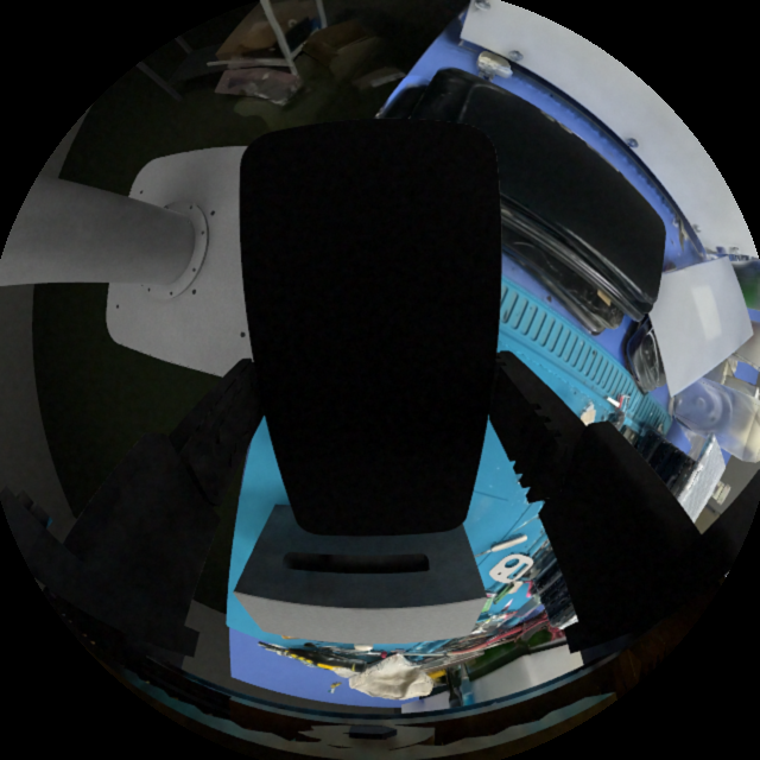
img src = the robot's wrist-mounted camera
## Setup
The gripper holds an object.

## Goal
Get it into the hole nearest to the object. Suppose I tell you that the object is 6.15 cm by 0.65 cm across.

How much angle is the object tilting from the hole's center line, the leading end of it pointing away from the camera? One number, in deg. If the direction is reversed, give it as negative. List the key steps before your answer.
If it were straight, the object would be seen about 44° from end-on
It's seen about 37° from end-on
Its rear end leans 44 - 37 = 7° nearer to the camera, so its leading end points further from the camera
Final answer: 7
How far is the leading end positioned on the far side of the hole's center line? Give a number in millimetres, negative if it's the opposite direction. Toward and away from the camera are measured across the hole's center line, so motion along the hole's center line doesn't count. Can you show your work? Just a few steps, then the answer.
Leading end at [381, 531], hole at [354, 564]
Gap along the axis ≈ 26.1 mm
Pushed straight in, it lands at [383, 570]
Its miss has a component of 8.5 px nearer to the camera
Scale that way ≈ 1.72 px/mm
Offset = 8.5 / 1.72 = 4.9 mm
Final answer: -4.9
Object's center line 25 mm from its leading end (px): [379, 484]
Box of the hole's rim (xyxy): [282, 552, 428, 573]
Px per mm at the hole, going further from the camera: 1.7
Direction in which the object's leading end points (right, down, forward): [0.03, 0.93, 0.37]
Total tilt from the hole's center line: 7 degrees
